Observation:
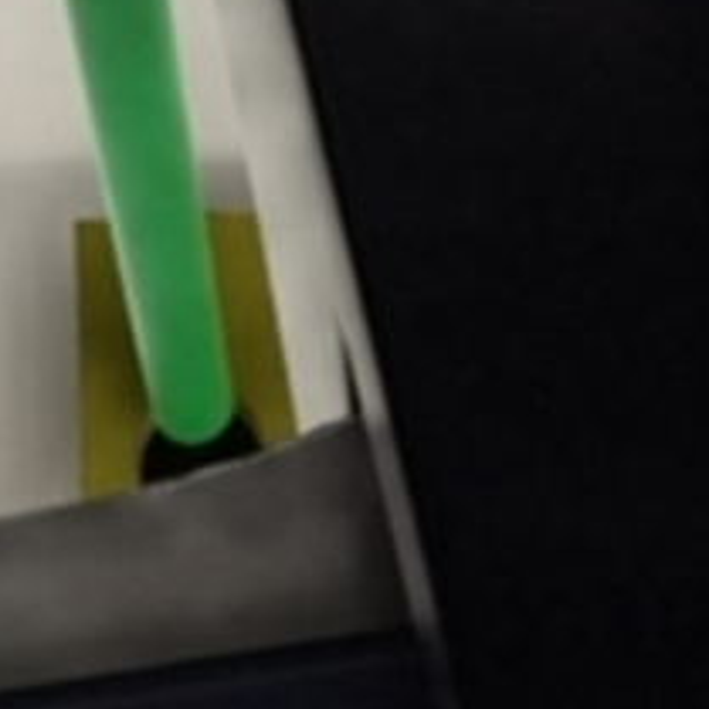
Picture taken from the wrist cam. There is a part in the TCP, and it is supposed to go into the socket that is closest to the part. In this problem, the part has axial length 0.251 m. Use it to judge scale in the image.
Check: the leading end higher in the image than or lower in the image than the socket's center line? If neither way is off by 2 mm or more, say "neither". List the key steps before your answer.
Leading end at [192, 404], socket at [200, 453]
Gap along the axis ≈ 5.0 mm
Pushed straight in, it lands at [193, 409]
Its miss has a component of 43.7 px toward the top of the picture
Scale that way ≈ 10.93 px/mm
Offset = 43.7 / 10.93 = 4.0 mm
Answer: Higher
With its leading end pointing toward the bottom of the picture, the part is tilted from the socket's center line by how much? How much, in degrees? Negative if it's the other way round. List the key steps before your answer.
Leading end at [192, 404]
50 mm back along its center line: [153, 164]
If it were straight, that would be at [180, 332]
The difference has a component of 172.4 px toward the top of the picture
At about 13.08 px/mm, that's 172.4 / 13.08 = 13.2 mm
Its rear end leans asin(13.2 / 50) = 15° that way, so its leading end points toward the bottom of the picture
Answer: 15
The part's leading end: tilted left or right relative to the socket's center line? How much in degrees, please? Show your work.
Leading end at [192, 404]
50 mm back along its center line: [153, 164]
If it were straight, that would be at [180, 332]
The difference has a component of 25.7 px left
At about 12.39 px/mm, that's 25.7 / 12.39 = 2.1 mm
Its rear end leans asin(2.1 / 50) = 2° that way, so its leading end points right
Answer: 2° right
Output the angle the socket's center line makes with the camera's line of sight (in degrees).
5
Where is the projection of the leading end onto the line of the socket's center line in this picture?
[199, 448]
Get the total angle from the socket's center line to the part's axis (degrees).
15
